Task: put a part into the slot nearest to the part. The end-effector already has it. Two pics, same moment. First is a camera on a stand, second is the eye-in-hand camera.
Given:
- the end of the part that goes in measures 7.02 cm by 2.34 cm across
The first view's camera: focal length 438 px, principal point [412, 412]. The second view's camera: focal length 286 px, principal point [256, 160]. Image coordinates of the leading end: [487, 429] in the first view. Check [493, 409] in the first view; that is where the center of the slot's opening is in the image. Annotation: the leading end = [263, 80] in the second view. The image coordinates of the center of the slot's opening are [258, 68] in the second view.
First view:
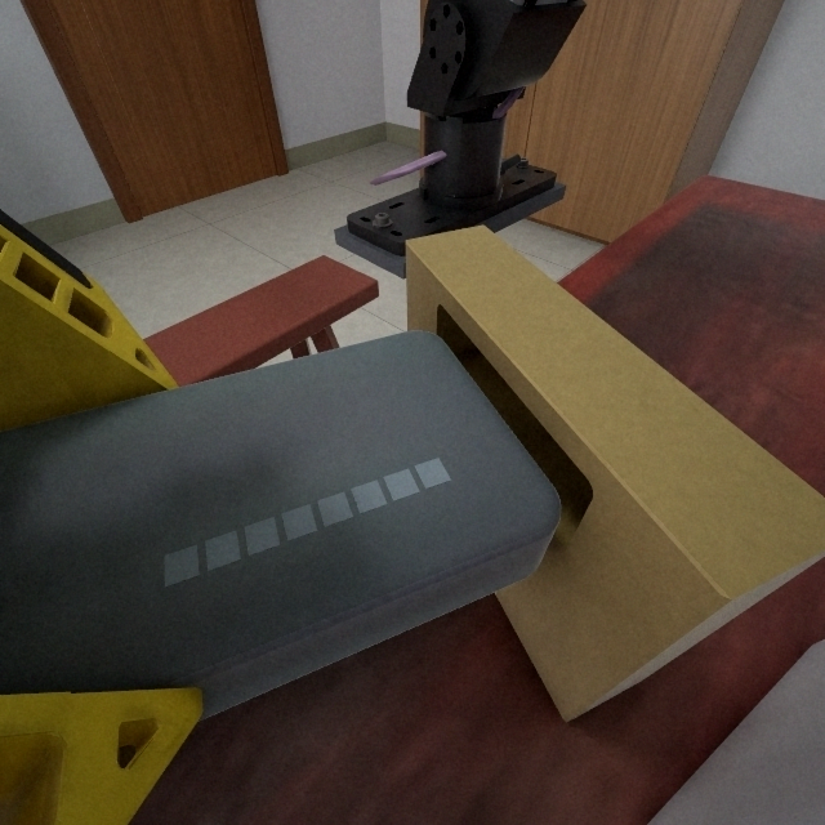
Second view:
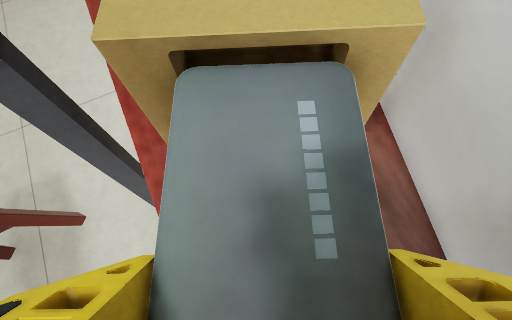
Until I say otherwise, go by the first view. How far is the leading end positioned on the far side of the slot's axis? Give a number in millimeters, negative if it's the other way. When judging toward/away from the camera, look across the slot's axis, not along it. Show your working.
The first view: leading end at [487, 429], slot at [493, 409]
The second view: leading end at [263, 80], slot at [258, 68]
Let g be the gap along the axis, d the offset away from the first view's camera, and s the offset downward in the first view
s ≈ 4.3 mm
In the first view it looks 3.2 mm out along the axis: 0.91 g + 0.42 d - 0.01 s = 3.2
In the second view it looks 1.9 mm across the axis (right is positive): -0.6 d + 0.8 s = 1.9
Solving: g = 2.4 mm, d = 2.6 mm
Answer: 2.6
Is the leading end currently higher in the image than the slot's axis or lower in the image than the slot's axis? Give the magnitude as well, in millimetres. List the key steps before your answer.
Leading end at [487, 429], slot at [493, 409]
Gap along the axis ≈ 2.4 mm
Pushed straight in, it lands at [495, 426]
Its miss has a component of 16.7 px down in the image
Scale that way ≈ 3.85 px/mm
Offset = 16.7 / 3.85 = 4.3 mm
Answer: lower, 4.3 mm
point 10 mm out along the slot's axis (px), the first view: [458, 420]
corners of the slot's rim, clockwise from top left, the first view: [437, 300], [597, 490], [565, 550], [435, 364]
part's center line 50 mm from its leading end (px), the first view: [297, 491]
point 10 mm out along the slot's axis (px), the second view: [259, 87]
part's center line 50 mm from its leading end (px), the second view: [267, 191]
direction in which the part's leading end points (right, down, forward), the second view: [-0.02, -0.91, 0.40]
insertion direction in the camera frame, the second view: [-0.02, -0.92, 0.40]
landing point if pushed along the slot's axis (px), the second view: [263, 75]
